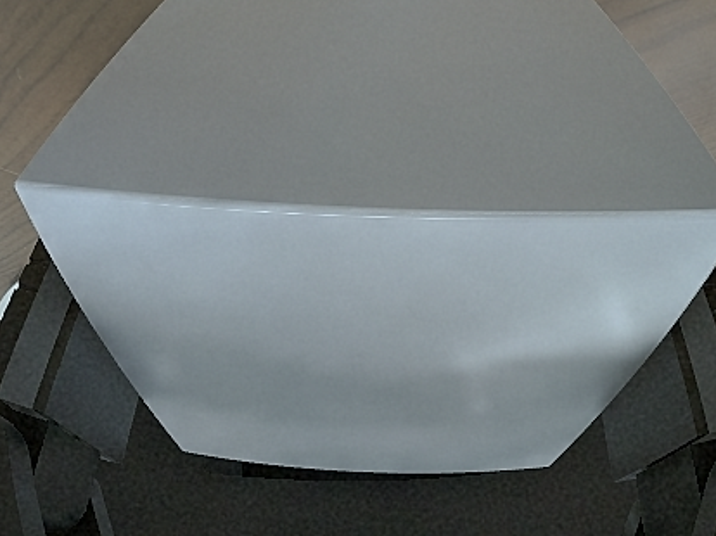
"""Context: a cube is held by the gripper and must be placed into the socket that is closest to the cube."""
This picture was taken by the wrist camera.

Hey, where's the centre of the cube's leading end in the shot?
[372, 321]
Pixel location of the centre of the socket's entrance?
[367, 332]
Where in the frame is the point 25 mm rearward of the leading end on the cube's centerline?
[377, 242]
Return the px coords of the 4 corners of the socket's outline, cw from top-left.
[236, 208], [493, 205], [532, 468], [204, 472]
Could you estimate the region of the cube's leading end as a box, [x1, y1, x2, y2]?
[181, 203, 549, 467]
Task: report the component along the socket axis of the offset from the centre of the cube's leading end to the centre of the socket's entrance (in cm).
0.79
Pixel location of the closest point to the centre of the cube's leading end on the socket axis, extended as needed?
[367, 319]
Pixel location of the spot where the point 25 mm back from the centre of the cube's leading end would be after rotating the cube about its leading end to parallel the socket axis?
[373, 266]
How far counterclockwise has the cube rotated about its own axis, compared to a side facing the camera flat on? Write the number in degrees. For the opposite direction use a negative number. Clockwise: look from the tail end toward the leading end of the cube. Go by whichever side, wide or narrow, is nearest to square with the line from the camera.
1
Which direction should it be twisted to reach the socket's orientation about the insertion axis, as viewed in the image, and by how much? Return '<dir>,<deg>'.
counterclockwise,3
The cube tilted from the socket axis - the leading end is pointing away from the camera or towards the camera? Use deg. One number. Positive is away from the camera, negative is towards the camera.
-11
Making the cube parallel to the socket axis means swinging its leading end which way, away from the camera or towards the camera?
away
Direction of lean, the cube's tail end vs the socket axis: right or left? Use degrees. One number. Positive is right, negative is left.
1
